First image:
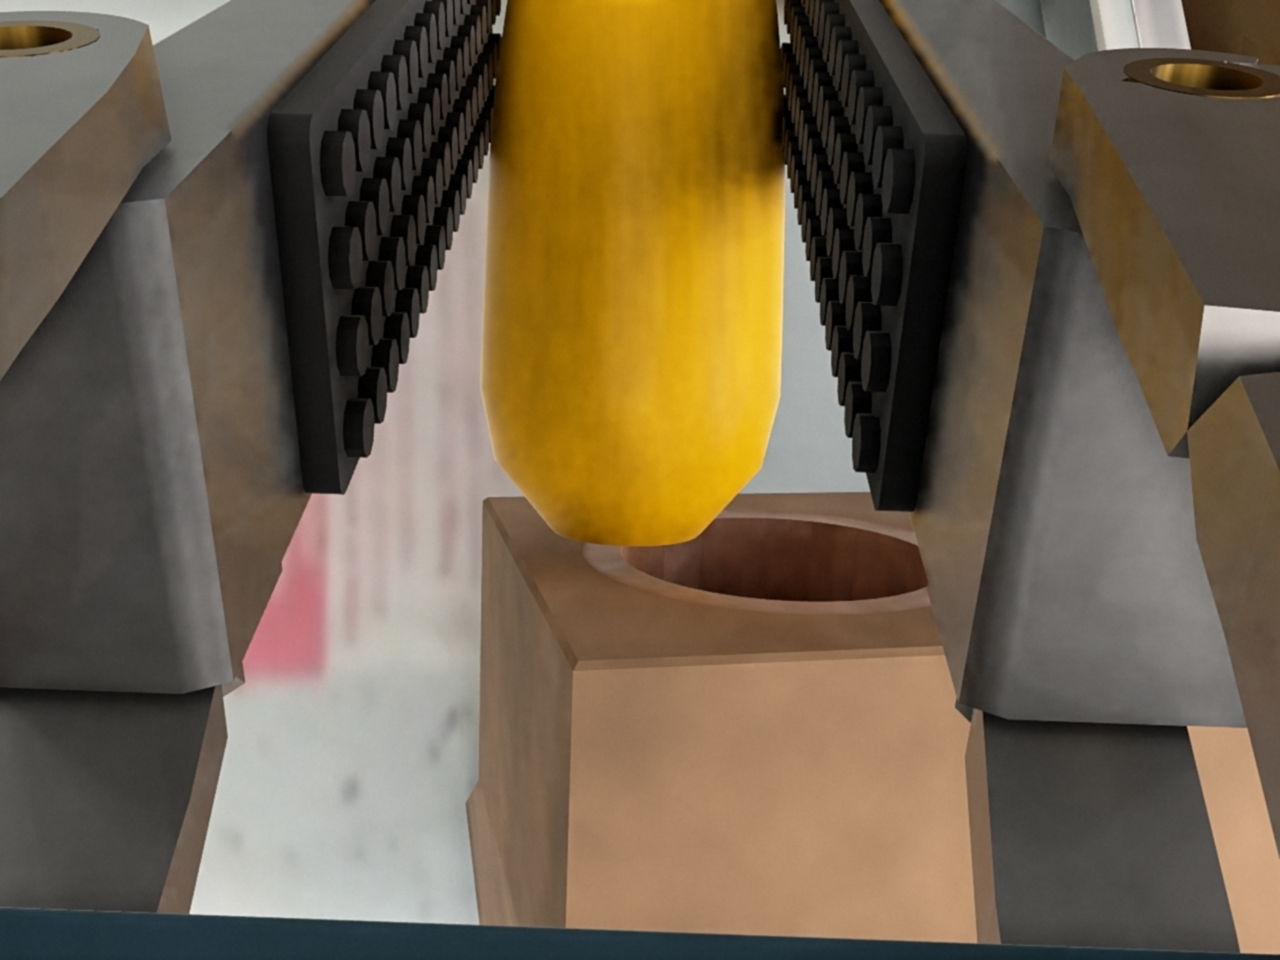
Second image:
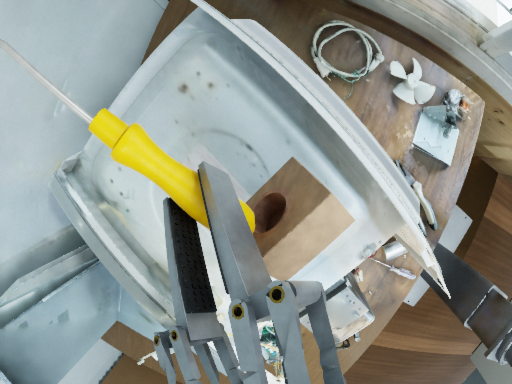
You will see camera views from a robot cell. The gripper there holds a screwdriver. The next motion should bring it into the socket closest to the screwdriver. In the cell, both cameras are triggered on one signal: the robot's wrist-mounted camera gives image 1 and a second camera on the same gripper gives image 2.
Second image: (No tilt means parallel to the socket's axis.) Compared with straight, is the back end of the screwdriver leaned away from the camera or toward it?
Away from the camera
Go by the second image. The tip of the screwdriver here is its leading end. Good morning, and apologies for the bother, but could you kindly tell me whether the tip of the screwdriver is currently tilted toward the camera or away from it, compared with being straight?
Toward
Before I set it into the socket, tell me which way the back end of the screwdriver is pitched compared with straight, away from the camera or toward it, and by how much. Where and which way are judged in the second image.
Away from the camera by 2.0°
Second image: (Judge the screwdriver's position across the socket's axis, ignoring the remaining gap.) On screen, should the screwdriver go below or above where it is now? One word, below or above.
above
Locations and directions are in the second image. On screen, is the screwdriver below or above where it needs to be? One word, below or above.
below
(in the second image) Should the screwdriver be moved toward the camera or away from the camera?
toward the camera
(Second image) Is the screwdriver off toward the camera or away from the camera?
away from the camera
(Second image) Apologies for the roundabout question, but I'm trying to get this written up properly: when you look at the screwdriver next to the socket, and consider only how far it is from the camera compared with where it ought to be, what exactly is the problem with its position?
It's too far from the camera
